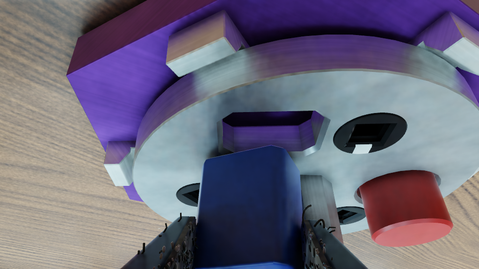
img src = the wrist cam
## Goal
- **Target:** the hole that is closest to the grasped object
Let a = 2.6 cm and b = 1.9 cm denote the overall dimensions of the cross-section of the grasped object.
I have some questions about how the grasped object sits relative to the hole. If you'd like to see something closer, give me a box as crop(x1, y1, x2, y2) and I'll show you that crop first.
crop(150, 49, 370, 269)
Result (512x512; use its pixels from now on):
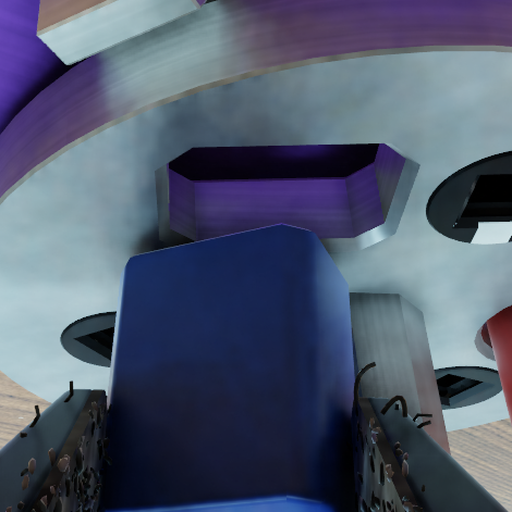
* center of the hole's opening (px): [282, 204]
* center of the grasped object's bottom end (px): [234, 272]
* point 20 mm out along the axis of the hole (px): [298, 361]
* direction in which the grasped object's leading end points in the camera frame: [0.04, -0.82, 0.58]
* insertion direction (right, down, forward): [-0.04, -0.82, 0.56]
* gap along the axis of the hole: 0.0025 m
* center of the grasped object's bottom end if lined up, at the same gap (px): [284, 222]
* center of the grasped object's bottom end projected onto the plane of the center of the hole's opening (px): [233, 255]
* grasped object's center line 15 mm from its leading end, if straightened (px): [241, 383]
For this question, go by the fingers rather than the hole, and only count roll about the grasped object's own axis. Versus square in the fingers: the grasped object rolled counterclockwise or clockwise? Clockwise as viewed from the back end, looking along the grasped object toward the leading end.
counterclockwise
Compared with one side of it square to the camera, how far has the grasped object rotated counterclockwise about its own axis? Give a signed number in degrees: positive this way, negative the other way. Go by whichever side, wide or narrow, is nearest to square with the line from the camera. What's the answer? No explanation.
+24
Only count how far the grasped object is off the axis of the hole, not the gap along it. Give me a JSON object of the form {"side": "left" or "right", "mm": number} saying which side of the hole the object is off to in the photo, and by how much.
{"side": "left", "mm": 6.6}
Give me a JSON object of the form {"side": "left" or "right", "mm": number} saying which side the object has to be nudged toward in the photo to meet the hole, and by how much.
{"side": "right", "mm": 6.6}
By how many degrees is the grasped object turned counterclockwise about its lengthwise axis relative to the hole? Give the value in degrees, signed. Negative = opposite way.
+25
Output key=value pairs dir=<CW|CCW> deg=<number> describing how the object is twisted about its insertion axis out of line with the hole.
dir=CCW deg=25
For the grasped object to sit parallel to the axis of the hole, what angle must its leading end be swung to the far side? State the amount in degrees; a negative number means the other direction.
-1
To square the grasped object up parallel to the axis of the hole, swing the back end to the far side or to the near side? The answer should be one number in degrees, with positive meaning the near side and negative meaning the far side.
-1
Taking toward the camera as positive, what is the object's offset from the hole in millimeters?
-11.0 mm
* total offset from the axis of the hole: 0.0128 m
